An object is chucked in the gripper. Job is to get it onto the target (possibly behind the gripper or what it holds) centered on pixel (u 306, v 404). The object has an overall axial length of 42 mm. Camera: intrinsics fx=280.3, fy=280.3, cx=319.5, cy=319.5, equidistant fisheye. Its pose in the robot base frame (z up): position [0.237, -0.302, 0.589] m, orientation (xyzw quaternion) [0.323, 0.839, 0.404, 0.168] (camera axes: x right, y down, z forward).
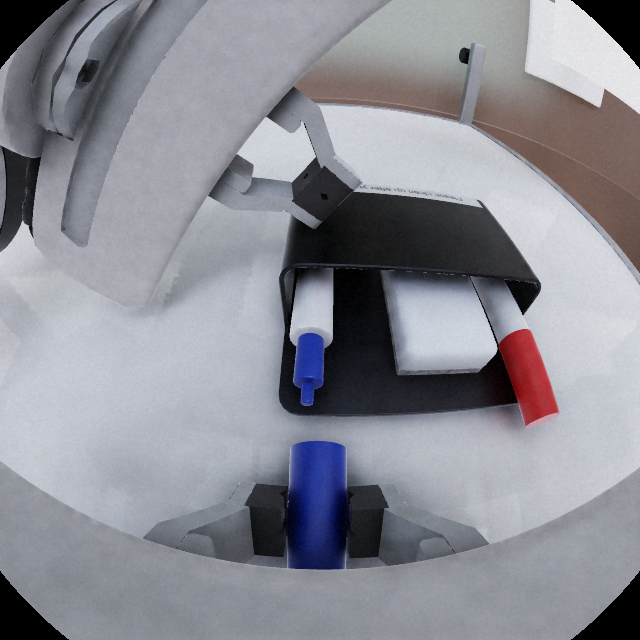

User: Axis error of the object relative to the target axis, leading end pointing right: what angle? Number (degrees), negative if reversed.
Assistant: 0
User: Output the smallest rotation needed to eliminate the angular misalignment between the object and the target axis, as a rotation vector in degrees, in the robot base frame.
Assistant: [-5, 5, 0]
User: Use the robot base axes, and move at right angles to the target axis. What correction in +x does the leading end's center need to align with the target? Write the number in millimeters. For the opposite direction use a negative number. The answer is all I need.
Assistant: 1.9
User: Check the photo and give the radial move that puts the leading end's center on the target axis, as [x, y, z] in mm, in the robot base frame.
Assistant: [1.9, -4.6, 0.0]
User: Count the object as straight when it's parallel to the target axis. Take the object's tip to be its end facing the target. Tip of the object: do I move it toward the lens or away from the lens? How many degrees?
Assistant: Toward the lens, 7°
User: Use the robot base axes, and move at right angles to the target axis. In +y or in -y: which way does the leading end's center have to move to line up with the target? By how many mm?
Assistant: 4.6 mm -y
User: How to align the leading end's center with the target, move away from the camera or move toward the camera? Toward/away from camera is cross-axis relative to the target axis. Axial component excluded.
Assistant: Toward
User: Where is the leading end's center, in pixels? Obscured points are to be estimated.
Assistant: (318, 450)
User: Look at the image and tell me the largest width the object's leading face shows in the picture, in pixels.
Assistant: 56
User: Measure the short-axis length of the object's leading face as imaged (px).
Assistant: 18
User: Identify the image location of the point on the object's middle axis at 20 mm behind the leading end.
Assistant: (317, 507)
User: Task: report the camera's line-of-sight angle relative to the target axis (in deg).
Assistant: 69
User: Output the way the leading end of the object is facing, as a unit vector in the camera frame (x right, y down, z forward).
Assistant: [0.01, -0.70, 0.71]
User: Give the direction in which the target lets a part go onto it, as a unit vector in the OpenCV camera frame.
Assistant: [0.02, -0.79, 0.62]
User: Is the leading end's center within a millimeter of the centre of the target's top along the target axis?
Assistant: No
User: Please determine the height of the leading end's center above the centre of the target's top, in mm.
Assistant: 16.1
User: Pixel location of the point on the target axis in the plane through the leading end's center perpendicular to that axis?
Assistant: (304, 448)
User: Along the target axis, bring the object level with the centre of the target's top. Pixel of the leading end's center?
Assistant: (319, 406)
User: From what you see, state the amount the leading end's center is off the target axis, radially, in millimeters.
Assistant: 4.9
